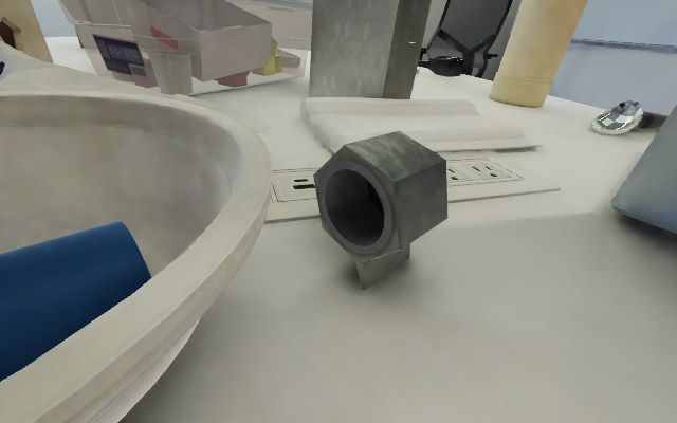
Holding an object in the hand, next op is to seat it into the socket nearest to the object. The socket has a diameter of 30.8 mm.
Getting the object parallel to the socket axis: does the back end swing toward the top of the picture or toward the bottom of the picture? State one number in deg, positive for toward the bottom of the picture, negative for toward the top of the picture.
0
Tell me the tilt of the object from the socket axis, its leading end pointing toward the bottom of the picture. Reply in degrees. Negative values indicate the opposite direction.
0
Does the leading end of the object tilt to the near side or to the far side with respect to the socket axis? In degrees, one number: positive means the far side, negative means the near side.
+1
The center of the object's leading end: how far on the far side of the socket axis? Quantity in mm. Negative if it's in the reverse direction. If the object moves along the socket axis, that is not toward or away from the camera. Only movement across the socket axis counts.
+4
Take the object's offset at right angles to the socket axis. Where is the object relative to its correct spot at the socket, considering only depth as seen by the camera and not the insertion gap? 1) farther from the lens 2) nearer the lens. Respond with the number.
1
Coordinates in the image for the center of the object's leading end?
(144, 275)
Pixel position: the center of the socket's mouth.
(351, 208)
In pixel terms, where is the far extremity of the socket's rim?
(329, 217)
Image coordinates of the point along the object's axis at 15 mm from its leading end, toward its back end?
(66, 306)
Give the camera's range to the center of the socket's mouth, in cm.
11.3 cm
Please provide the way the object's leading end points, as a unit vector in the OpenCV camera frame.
[0.71, -0.31, 0.63]
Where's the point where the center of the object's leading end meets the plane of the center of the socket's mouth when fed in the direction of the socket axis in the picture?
(340, 197)
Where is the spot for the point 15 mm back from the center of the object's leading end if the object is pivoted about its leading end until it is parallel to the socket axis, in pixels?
(66, 306)
